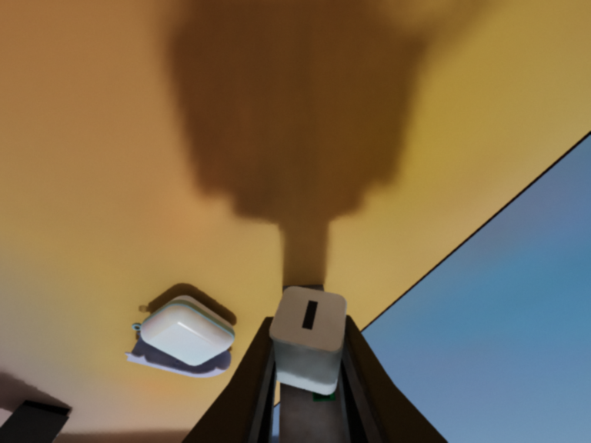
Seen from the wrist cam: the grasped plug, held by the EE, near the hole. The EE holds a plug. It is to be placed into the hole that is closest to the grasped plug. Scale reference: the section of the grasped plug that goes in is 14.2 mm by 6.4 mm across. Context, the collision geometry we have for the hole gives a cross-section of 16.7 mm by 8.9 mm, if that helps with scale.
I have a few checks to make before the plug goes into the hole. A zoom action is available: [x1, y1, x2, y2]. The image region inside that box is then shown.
[260, 290, 380, 410]
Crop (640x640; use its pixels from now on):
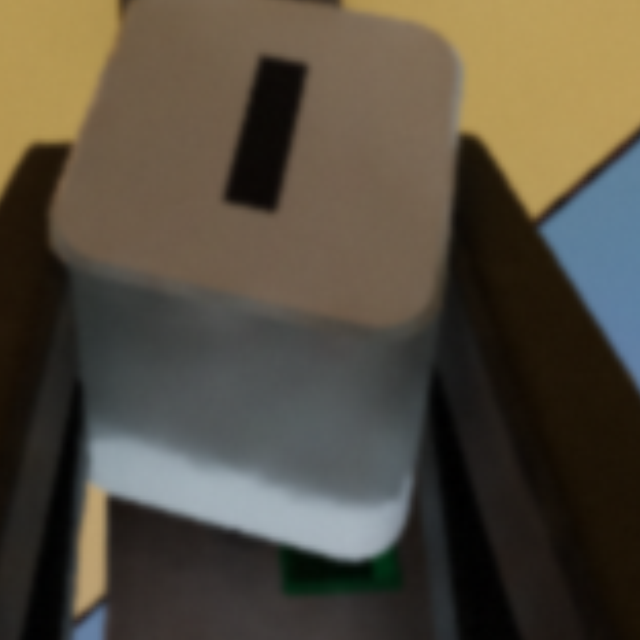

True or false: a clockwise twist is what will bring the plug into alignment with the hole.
False

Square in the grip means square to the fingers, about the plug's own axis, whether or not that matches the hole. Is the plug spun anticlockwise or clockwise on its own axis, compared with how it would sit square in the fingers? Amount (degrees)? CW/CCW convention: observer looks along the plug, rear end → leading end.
clockwise, 14°

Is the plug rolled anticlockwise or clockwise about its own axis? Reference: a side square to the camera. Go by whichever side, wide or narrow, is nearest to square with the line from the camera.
clockwise

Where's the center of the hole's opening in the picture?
(328, 470)

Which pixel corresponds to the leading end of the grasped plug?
(253, 461)

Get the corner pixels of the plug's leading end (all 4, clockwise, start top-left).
(242, 374), (298, 389), (266, 559), (204, 540)

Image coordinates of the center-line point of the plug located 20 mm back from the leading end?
(260, 329)

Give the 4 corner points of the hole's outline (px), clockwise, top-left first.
(270, 375), (364, 372), (395, 578), (288, 582)

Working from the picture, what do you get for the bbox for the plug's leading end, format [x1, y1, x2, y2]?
[204, 374, 298, 559]

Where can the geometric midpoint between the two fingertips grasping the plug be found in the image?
(250, 185)

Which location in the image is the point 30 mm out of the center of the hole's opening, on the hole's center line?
(348, 260)

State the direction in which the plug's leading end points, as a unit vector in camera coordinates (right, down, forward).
[0.00, 0.86, 0.51]

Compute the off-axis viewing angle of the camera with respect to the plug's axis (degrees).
26°

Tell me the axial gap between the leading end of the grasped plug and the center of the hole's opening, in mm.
1.0 mm

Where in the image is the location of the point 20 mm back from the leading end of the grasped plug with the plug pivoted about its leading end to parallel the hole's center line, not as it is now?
(259, 326)

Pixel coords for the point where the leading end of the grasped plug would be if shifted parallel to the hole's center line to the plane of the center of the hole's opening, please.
(253, 467)
